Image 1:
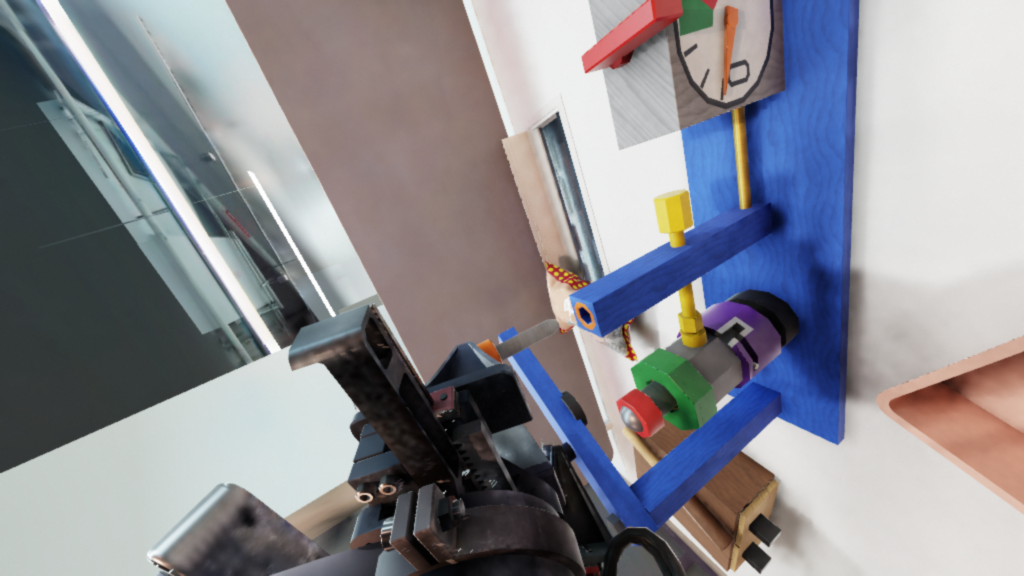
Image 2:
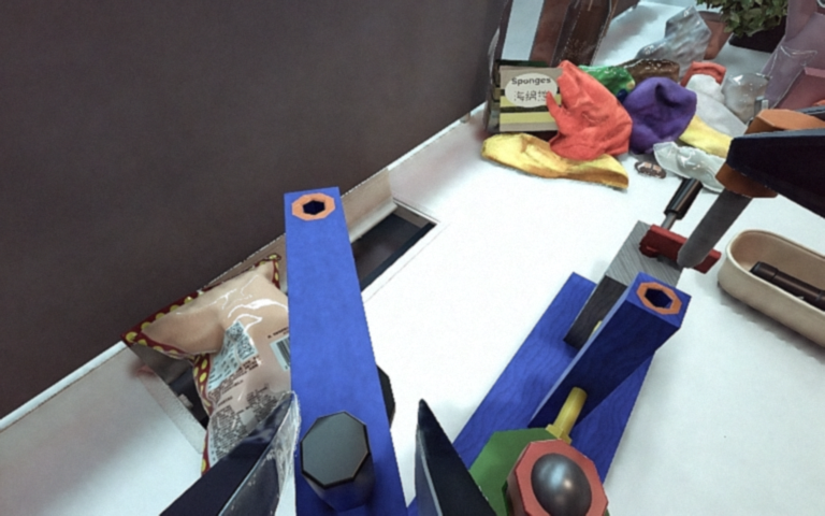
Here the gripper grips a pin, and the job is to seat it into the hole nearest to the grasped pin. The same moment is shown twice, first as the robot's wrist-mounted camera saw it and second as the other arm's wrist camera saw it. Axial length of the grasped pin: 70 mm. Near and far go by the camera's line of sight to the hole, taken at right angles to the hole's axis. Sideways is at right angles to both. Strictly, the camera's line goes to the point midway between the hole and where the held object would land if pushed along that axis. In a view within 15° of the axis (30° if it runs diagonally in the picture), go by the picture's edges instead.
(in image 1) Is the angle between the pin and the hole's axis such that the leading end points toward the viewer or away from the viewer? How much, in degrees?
Toward, 2°
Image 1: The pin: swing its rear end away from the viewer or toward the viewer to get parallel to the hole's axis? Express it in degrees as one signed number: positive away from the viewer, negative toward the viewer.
-2
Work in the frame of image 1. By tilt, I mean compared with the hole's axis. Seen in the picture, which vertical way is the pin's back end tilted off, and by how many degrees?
Up, 2°
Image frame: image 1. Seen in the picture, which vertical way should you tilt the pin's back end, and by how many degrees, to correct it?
Down, 2°
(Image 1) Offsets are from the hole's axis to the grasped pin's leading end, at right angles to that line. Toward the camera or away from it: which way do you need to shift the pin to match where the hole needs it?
Away
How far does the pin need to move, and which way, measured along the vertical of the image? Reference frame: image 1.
5 mm toward the bottom
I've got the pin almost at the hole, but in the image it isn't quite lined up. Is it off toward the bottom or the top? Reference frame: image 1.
top
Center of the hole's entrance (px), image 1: (584, 315)
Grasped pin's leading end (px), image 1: (557, 323)
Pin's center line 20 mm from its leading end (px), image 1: (530, 337)
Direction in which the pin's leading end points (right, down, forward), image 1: [0.88, -0.40, 0.27]
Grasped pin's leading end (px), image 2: (684, 263)
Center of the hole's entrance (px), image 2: (658, 297)
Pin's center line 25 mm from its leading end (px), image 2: (715, 223)
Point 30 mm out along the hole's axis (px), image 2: (694, 257)
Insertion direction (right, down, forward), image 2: [-0.03, 0.69, 0.73]
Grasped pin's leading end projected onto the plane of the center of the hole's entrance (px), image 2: (660, 291)
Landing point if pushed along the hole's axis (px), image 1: (582, 309)
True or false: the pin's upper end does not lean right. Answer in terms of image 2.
true
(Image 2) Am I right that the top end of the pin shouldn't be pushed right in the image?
No
